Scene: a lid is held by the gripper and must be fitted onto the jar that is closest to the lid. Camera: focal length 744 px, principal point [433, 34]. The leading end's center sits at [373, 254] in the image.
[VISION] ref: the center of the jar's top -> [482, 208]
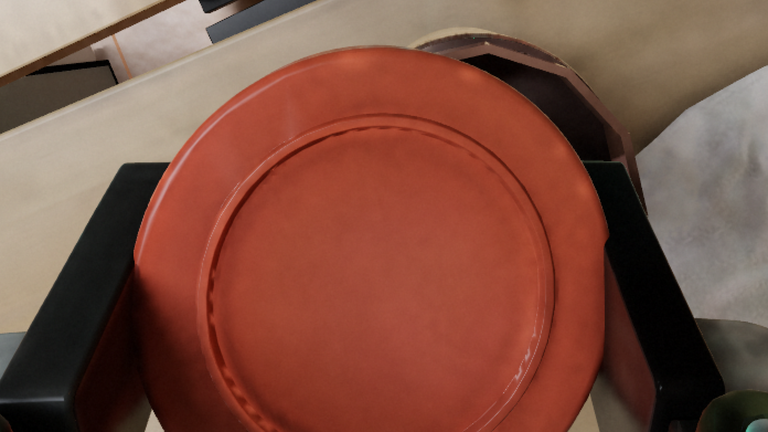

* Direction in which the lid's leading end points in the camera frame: [-0.09, 0.05, 0.99]
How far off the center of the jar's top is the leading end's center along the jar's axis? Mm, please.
Unclear when looking along the axis: probably 8 to 21 mm. A side view would help.
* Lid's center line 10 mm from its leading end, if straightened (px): [365, 280]
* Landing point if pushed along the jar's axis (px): [383, 226]
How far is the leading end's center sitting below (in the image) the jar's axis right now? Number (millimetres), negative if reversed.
3
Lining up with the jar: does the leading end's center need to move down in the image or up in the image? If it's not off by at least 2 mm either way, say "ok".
Up
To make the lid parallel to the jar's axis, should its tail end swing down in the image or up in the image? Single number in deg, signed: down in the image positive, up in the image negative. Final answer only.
3.7
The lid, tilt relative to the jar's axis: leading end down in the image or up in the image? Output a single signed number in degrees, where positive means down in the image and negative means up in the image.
3.7
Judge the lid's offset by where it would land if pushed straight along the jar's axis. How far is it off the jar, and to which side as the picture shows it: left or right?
15 mm to the left
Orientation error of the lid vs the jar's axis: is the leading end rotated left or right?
Left
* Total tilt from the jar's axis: 7.9 degrees
